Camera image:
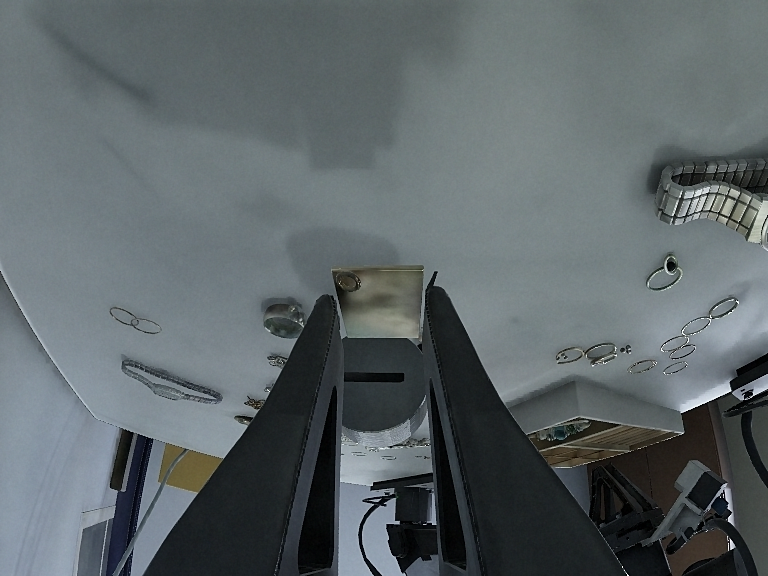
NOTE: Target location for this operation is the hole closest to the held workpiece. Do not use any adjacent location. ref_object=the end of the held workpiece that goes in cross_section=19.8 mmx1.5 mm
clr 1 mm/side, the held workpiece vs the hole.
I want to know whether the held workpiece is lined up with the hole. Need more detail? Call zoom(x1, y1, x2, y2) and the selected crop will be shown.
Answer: zoom(290, 250, 470, 430)
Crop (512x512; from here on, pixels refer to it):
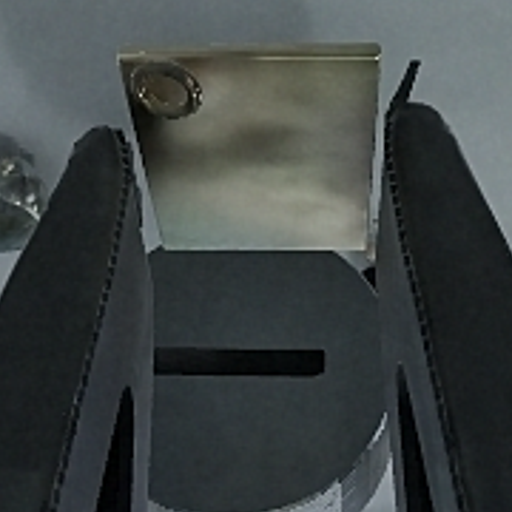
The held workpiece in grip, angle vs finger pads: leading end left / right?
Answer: Right
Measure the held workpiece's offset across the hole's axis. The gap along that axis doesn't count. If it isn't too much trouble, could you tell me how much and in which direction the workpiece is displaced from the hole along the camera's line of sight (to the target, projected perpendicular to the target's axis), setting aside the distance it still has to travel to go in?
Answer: 3 mm toward the camera
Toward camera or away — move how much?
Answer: 3 mm away from the camera.
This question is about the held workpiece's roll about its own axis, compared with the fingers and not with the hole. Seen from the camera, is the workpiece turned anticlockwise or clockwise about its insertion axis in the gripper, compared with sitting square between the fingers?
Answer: Clockwise
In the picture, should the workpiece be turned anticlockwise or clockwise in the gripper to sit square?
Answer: anticlockwise
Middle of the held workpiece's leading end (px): (265, 246)
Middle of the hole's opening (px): (234, 362)
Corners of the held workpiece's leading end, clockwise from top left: (167, 240), (365, 238), (365, 251), (166, 254)
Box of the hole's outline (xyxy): [143, 347, 325, 377]
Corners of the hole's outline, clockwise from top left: (146, 347), (325, 349), (325, 377), (143, 374)
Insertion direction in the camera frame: [0.08, 0.58, 0.81]
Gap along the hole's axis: 32 mm
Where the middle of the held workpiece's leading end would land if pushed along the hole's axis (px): (287, 376)
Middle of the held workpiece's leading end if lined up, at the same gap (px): (197, 230)
